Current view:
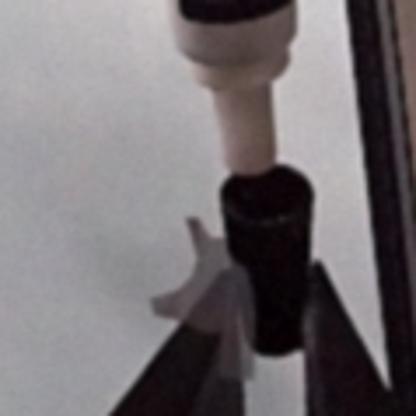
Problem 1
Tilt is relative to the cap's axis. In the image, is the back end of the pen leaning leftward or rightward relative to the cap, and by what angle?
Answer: Leftward, 3°

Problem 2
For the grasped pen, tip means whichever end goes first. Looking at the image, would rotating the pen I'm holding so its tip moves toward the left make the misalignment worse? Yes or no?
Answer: No

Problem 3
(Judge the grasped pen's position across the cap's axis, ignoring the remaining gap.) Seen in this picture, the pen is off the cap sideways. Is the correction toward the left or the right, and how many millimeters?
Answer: Toward the right, 1.6 mm

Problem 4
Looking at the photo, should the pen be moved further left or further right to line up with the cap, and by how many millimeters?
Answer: Further right, 1.6 mm

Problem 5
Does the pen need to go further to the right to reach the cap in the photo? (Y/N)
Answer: Y

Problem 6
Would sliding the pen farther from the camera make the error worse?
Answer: No

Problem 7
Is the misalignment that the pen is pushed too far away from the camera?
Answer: No

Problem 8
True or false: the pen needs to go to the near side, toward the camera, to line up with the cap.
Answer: False
